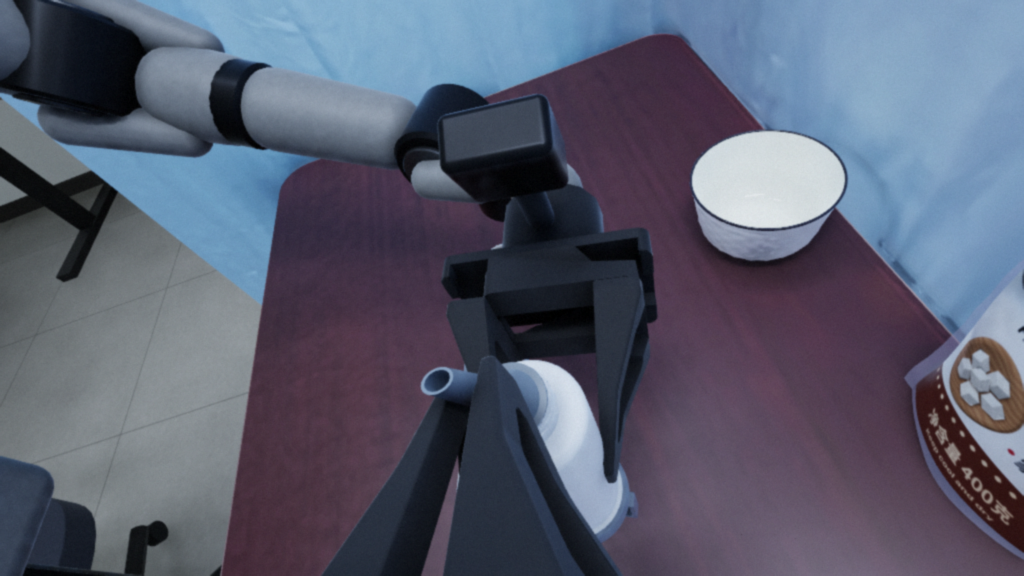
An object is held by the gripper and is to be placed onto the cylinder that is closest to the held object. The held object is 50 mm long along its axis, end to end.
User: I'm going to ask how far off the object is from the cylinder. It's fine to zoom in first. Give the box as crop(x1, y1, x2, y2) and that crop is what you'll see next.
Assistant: crop(330, 210, 600, 480)
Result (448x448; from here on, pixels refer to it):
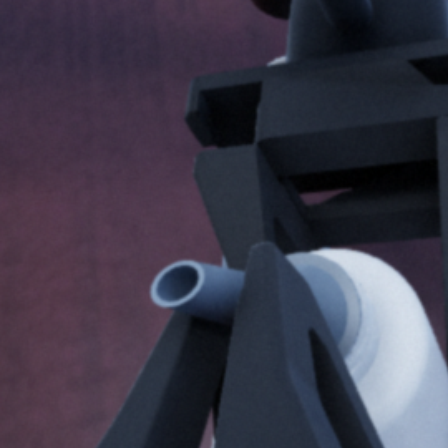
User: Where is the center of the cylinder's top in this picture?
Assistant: [302, 313]
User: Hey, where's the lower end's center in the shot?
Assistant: [302, 314]
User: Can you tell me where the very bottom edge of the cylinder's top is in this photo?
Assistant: [302, 378]
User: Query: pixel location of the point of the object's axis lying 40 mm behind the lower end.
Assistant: [202, 289]
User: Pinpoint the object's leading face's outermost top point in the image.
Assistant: [296, 254]
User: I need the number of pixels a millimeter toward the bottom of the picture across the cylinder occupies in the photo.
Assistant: 4.9
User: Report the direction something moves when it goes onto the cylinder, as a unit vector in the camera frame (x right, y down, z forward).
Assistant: [0.27, 0.56, 0.78]
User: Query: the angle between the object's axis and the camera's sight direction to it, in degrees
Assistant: 21°
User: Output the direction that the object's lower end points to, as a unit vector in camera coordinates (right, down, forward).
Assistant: [0.35, 0.29, 0.89]
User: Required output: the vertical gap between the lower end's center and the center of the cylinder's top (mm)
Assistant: 6.7 mm
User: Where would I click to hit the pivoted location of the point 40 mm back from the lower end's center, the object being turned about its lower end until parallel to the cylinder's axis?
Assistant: [229, 209]
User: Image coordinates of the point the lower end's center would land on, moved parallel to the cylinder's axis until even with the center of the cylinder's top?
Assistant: [311, 328]
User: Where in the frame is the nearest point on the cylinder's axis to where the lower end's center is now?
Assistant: [293, 299]
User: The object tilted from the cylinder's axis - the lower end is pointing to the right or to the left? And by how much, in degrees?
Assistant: right, 6°
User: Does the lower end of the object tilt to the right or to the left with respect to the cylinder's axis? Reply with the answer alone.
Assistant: right
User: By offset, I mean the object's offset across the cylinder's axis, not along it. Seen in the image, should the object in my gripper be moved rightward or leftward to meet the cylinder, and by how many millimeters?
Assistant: Leftward, 1.8 mm
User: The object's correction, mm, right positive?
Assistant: -1.8 mm
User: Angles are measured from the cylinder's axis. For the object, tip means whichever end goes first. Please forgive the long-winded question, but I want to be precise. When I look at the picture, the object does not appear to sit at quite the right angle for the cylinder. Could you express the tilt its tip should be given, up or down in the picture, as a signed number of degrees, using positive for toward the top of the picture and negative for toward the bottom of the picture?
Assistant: -16°
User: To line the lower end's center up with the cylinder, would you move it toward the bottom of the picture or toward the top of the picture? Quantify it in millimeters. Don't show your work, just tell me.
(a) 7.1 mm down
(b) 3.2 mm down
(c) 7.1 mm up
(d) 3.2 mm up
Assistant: d
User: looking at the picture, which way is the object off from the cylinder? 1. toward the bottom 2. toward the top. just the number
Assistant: 1
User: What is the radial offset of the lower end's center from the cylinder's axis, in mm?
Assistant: 3.6 mm
